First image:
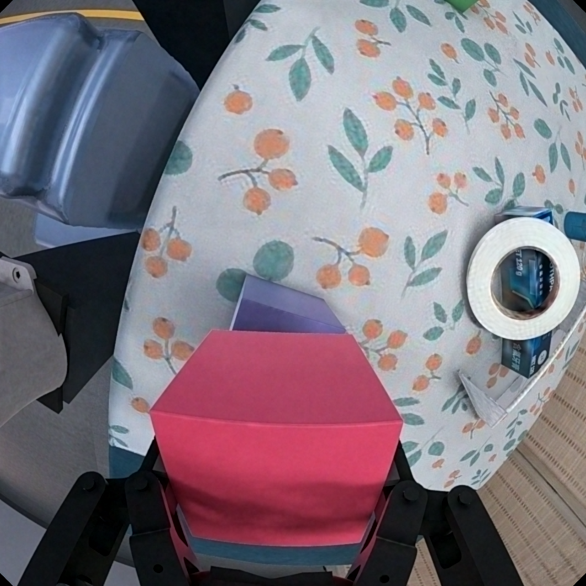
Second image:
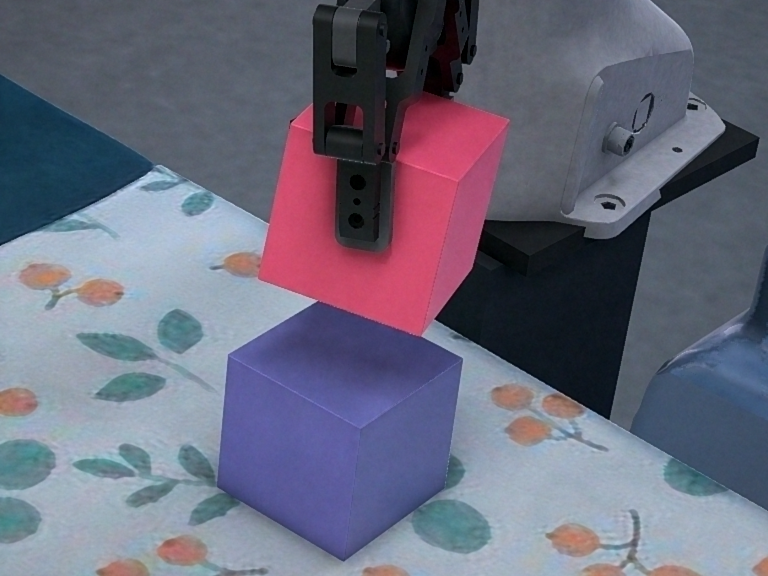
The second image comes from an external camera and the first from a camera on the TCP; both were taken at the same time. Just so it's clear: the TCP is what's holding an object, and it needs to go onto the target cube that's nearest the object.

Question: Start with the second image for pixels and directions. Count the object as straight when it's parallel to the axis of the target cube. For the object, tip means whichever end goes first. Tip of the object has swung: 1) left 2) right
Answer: 1

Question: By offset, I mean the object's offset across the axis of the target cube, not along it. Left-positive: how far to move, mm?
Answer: 4 mm

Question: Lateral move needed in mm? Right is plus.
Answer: -4 mm

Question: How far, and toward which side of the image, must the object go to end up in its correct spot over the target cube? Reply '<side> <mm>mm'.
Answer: left 4mm

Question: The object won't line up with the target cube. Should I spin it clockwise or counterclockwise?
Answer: Spin it 18° clockwise.

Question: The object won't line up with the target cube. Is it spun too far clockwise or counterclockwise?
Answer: It's spun 18° too far counterclockwise.

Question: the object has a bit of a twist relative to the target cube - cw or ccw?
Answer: ccw

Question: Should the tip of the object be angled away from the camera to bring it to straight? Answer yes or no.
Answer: yes

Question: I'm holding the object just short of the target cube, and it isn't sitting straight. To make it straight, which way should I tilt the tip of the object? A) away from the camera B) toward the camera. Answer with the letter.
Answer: A
